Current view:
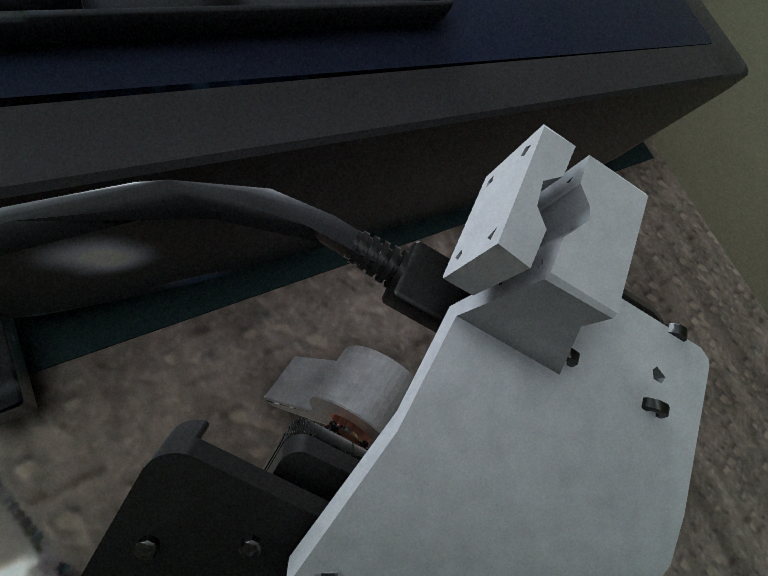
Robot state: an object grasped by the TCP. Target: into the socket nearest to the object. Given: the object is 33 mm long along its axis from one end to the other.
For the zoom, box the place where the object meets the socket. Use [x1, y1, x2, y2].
[290, 360, 390, 460]
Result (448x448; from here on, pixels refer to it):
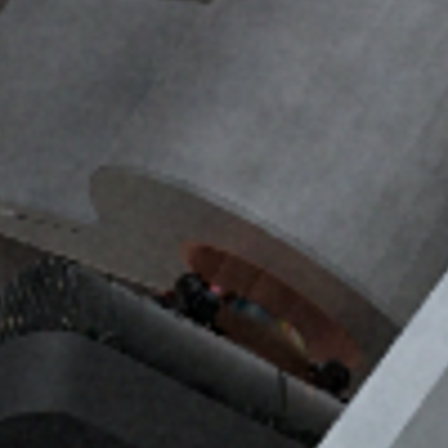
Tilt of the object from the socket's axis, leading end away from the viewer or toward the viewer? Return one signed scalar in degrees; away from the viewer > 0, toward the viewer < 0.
-3
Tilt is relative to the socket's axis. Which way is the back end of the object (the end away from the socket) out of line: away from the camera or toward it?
Away from the camera
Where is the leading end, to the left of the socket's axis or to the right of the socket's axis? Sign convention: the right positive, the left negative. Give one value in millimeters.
-2.0
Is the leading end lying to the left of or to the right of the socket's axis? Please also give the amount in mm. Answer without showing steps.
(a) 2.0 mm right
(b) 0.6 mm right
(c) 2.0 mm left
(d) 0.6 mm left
c
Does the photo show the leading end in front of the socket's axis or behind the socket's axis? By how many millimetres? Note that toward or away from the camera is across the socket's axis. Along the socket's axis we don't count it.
3.1 mm behind
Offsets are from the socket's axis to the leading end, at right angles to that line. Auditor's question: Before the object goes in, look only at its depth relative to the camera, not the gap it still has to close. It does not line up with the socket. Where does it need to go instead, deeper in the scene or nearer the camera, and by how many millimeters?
Nearer the camera, 3.1 mm
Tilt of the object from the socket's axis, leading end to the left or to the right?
left
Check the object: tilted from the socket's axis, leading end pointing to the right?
no
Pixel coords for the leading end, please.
(243, 310)
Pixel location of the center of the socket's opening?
(272, 307)
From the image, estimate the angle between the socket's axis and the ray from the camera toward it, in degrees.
76
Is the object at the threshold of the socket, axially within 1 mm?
yes
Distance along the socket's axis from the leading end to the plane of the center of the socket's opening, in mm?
0.9 mm
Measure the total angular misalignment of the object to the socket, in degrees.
8
